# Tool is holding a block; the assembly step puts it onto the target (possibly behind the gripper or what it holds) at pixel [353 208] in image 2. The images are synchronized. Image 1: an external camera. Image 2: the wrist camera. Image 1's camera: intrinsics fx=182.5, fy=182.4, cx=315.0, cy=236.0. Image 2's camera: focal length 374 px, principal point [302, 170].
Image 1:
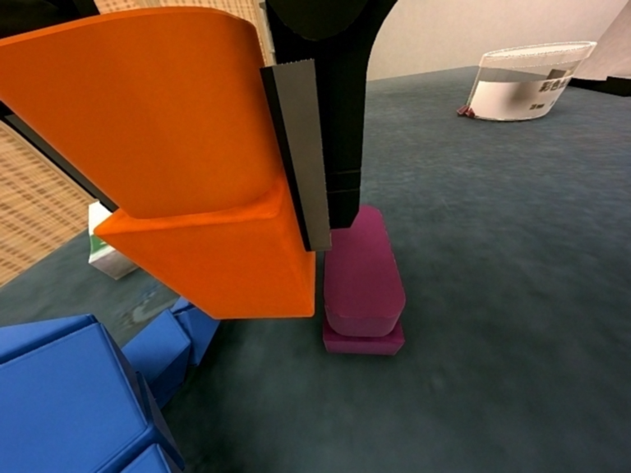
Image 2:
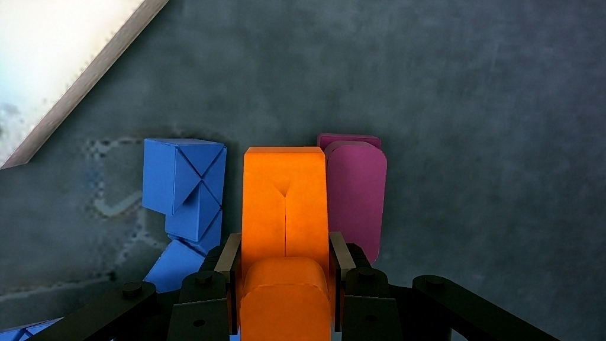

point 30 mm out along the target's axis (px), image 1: [360, 184]
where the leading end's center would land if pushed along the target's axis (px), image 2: [285, 211]
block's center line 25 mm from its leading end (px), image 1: [256, 185]
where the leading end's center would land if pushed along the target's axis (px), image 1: [284, 253]
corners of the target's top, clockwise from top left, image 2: [327, 143], [389, 146], [378, 269], [319, 267]
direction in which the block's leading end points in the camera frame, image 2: [-0.04, -0.19, 0.98]
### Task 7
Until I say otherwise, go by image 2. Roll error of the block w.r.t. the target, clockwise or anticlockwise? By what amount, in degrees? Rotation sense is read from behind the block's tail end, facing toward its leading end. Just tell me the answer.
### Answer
anticlockwise, 3°
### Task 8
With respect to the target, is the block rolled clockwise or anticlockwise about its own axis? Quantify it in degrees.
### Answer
anticlockwise, 3°
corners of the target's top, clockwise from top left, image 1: [325, 207], [379, 203], [414, 319], [320, 317]
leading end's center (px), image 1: [278, 239]
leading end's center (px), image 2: [285, 217]
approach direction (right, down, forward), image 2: [-0.05, -0.19, 0.98]
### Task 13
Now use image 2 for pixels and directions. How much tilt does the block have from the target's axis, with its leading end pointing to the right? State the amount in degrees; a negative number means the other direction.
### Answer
+1
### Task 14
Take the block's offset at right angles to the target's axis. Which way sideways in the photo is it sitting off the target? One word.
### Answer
left
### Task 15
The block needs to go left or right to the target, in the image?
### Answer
Right
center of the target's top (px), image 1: [357, 246]
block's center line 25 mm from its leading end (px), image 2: [285, 238]
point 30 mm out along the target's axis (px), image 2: [367, 230]
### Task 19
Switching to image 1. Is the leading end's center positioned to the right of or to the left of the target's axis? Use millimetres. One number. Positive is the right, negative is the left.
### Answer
-32.2
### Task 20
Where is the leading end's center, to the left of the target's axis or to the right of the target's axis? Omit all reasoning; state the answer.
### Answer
left
